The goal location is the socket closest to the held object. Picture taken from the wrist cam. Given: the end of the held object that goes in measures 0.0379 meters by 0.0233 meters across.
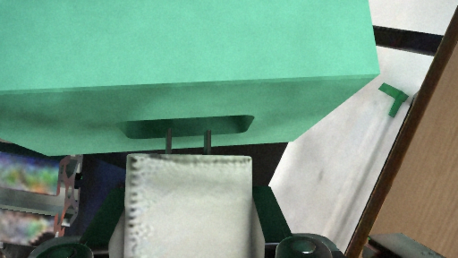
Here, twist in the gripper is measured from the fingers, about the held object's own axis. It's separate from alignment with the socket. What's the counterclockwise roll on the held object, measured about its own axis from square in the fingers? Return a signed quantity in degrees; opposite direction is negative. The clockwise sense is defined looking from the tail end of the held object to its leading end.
-10

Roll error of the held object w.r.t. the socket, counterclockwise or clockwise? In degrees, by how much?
clockwise, 10 deg

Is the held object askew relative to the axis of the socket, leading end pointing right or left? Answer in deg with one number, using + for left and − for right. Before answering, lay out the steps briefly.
Leading end at (188, 130)
30 mm back along its center line: (186, 225)
If it were straight, that would be at (193, 225)
The difference has a component of 6.4 px left
At about 3.24 px/mm, that's 6.4 / 3.24 = 2.0 mm
Its tail end leans asin(2.0 / 30) = 4° that way, so its leading end points right
Final answer: -4

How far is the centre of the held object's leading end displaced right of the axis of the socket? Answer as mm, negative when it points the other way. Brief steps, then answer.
Leading end at (188, 130), socket at (187, 128)
Gap along the axis ≈ 0.8 mm
Pushed straight in, it lands at (188, 127)
Its miss has a component of 1.2 px right
Scale that way ≈ 3.08 px/mm
Offset = 1.2 / 3.08 = 0.4 mm
Final answer: +0.4

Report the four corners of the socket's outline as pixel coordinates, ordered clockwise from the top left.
(112, 121), (256, 114), (245, 133), (129, 139)

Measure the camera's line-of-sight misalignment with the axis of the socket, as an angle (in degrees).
77 deg

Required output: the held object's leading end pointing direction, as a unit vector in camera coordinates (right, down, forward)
[0.00, -0.99, 0.17]

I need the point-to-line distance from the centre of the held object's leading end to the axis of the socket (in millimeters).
0.5 mm

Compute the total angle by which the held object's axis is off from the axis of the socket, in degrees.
5 deg
